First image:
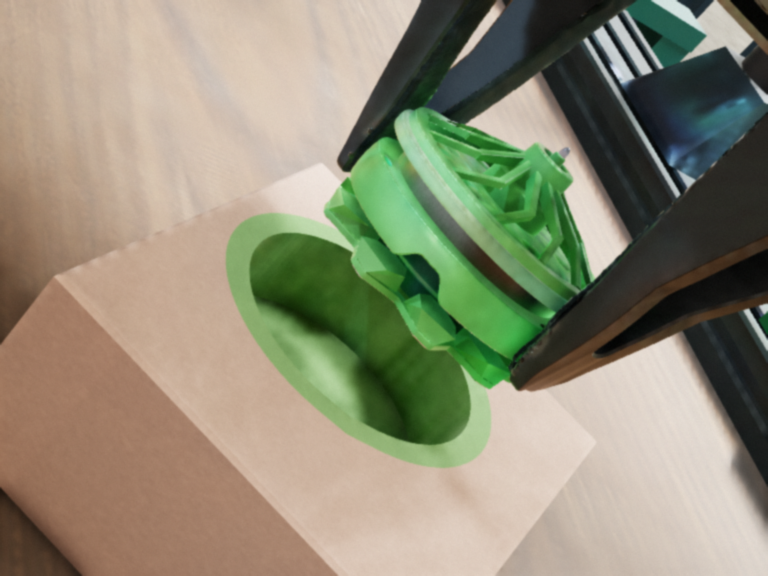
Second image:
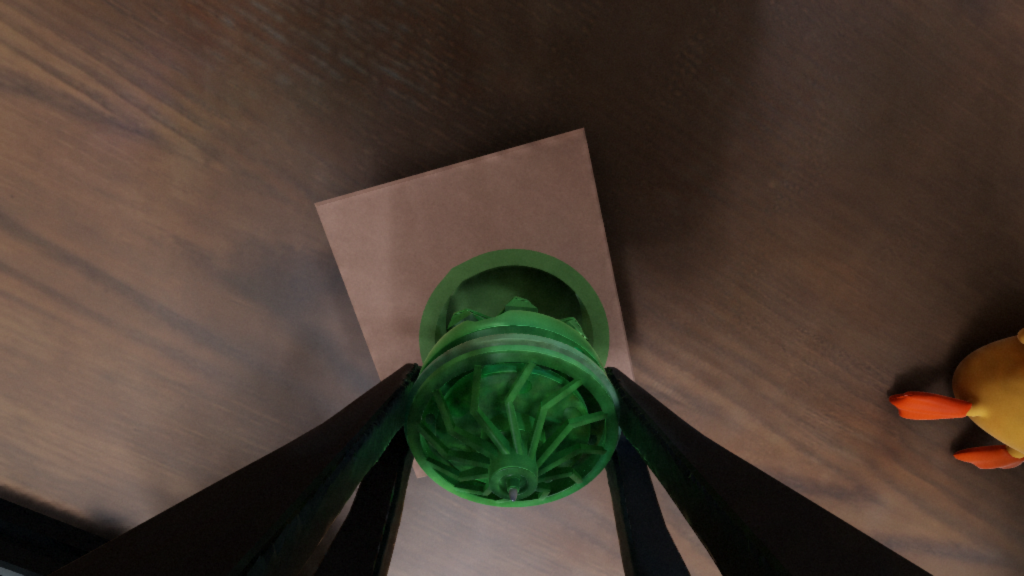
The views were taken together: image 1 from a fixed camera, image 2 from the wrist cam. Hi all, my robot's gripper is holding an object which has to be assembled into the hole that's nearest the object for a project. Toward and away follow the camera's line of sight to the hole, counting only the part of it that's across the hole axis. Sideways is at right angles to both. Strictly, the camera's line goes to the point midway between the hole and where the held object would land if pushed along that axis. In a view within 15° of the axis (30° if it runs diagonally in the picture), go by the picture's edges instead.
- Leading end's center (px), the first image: [417, 290]
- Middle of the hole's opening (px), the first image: [363, 335]
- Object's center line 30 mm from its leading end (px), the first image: [534, 181]
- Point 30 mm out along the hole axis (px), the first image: [464, 227]
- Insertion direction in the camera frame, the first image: [-0.61, 0.66, 0.45]
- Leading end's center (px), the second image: [512, 372]
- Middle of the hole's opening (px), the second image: [513, 343]
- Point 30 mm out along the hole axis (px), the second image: [513, 389]
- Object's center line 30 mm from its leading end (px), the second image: [512, 461]
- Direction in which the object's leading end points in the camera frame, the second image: [0.00, -0.41, 0.91]
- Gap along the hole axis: 12.8 mm
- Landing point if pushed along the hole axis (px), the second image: [512, 354]
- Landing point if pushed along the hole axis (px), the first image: [376, 335]
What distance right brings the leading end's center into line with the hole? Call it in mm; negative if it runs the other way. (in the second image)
0.3
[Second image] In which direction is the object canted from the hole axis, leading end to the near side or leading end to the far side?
Near side
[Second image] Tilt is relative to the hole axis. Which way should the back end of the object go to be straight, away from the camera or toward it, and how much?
Toward the camera, 11.6 degrees.
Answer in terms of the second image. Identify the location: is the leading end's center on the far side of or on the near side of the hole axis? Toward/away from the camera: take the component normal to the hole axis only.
Far side
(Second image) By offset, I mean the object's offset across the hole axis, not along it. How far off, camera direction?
4.0 mm too far from the camera.
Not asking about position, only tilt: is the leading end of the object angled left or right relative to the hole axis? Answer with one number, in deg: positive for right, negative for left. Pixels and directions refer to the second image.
-0.6
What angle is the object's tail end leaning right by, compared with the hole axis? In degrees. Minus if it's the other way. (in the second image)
0.6
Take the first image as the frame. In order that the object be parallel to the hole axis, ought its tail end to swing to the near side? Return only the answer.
Yes
